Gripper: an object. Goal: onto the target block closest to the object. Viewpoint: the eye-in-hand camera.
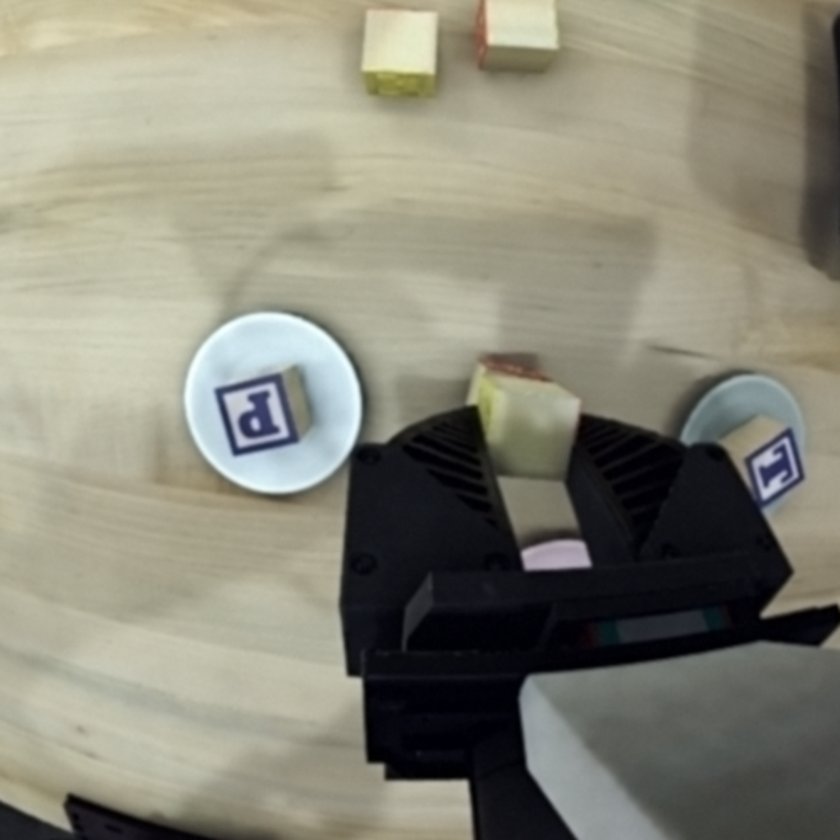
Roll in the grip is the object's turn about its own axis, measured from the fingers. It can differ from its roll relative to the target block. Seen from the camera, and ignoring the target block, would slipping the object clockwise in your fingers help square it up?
No
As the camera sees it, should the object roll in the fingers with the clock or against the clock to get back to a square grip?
against the clock
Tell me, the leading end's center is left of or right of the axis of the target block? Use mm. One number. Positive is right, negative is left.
-0.7
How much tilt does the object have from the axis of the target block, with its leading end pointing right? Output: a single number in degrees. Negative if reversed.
-3
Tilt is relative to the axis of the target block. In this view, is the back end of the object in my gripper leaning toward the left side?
No
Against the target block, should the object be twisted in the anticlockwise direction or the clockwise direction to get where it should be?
clockwise
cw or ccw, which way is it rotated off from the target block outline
ccw
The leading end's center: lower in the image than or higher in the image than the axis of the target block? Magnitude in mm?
0.2 mm lower
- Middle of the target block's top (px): [511, 411]
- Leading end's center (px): [513, 416]
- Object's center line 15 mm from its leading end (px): [522, 426]
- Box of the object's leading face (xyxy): [468, 373, 557, 456]
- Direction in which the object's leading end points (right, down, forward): [-0.01, -0.17, 0.99]
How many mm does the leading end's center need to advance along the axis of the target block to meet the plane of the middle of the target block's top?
Unclear from nearly end-on: probably 1 to 24 mm. A look from the side would settle it.
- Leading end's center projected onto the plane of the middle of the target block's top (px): [509, 411]
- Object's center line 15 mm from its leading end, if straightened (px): [520, 424]
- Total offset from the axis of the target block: 0.8 mm
